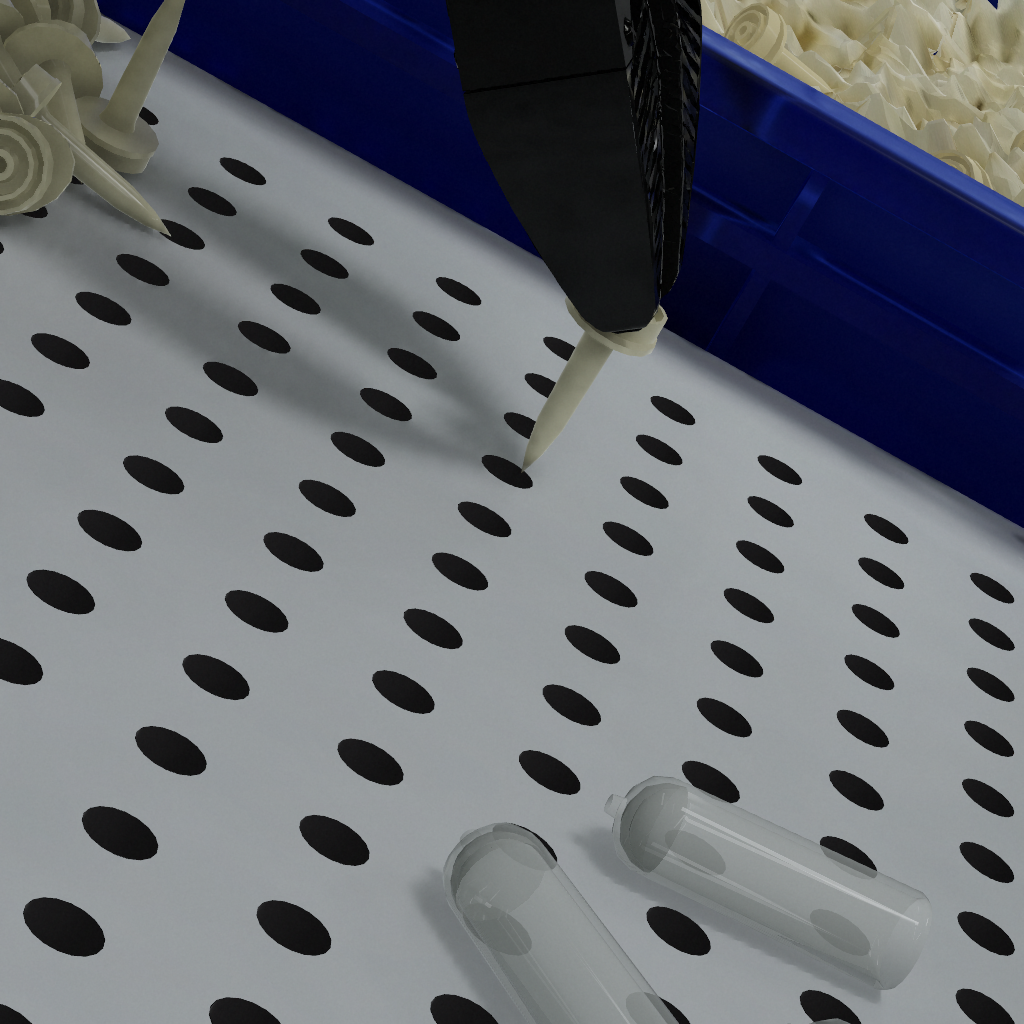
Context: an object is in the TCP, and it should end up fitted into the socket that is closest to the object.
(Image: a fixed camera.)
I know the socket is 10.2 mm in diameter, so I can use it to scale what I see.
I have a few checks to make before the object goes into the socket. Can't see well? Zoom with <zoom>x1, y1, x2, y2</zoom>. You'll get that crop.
<zoom>440, 310, 660, 530</zoom>
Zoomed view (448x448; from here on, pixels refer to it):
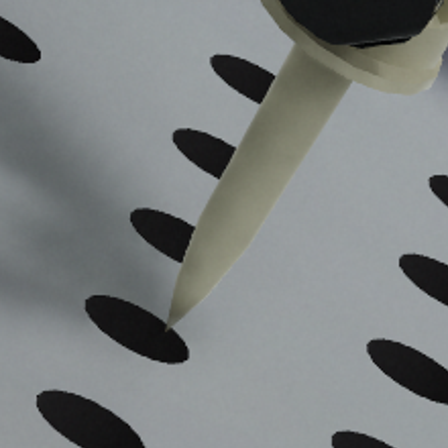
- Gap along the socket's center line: 0 mm
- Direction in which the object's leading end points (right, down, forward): [-0.47, 0.80, 0.38]
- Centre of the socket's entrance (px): (137, 329)
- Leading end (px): (165, 332)
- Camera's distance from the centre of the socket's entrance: 52.9 cm
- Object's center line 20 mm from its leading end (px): (274, 145)
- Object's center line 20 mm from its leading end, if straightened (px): (272, 143)
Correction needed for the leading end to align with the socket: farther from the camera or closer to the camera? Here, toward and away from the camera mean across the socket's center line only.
Closer
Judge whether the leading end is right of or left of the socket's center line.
Right
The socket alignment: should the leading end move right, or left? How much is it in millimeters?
2 mm left
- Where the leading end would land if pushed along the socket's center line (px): (163, 335)
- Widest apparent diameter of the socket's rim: 117 px
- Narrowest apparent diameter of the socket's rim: 43 px
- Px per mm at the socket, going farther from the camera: 4.2
